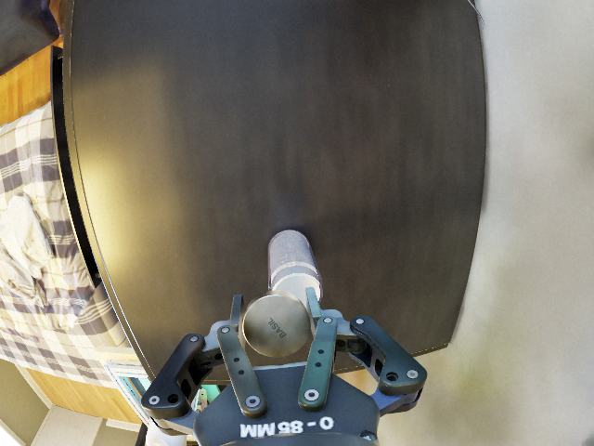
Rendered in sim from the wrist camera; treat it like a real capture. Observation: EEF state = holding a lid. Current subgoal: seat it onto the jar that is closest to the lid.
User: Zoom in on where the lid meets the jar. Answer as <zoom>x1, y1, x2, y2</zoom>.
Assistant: <zoom>190, 230, 350, 390</zoom>
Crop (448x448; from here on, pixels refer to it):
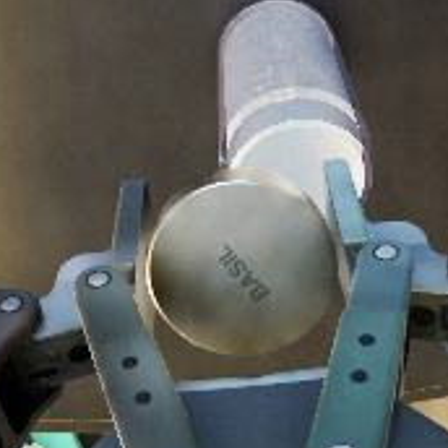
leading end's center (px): x=241, y=253
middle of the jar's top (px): x=296, y=158
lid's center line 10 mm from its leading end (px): x=241, y=267
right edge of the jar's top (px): x=370, y=149
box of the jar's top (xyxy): [223, 94, 369, 217]
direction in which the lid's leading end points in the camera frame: [-0.07, 0.01, 1.00]
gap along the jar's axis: 35.9 mm
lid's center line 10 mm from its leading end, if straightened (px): x=242, y=279
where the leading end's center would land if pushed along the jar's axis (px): x=236, y=174

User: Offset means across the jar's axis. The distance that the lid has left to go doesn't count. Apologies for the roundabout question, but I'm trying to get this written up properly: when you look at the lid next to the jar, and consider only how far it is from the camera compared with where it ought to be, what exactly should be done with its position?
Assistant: Move it closer to the camera

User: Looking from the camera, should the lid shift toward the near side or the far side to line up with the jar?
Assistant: Near side

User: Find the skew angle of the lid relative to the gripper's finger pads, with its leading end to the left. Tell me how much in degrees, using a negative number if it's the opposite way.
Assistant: 0

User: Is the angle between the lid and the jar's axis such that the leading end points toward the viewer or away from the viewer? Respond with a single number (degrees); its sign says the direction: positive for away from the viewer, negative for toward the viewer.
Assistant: 20

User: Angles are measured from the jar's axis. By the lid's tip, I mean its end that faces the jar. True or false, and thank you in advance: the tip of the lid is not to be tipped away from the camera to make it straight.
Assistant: True

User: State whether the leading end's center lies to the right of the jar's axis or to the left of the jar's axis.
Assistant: left
